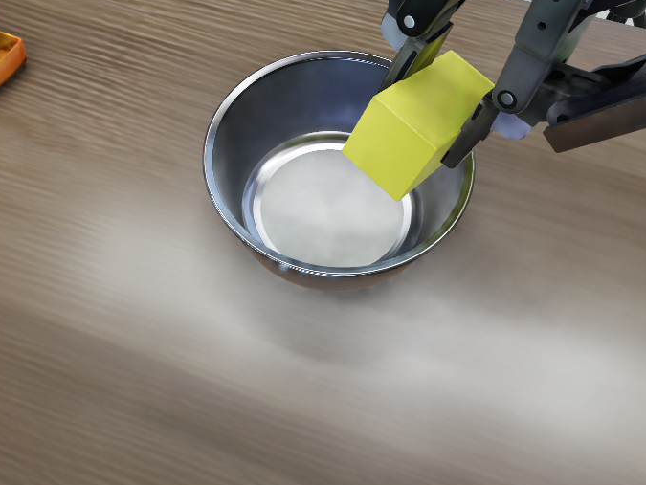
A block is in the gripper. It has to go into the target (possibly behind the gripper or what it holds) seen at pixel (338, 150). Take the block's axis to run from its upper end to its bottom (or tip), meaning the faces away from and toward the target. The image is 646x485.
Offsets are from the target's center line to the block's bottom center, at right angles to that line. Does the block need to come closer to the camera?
No.

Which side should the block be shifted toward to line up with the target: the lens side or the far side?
the far side

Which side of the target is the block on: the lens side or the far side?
the lens side

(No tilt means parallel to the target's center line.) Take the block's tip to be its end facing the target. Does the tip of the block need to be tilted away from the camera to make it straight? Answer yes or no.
yes

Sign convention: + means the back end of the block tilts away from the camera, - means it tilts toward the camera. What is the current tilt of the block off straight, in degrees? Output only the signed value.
+14

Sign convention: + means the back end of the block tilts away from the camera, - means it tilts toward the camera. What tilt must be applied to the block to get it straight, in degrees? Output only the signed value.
-14

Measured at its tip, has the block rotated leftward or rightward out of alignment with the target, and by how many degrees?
Leftward, 18°

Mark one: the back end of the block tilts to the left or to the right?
right

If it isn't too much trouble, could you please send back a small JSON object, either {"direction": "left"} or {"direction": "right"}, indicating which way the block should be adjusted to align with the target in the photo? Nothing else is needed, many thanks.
{"direction": "left"}
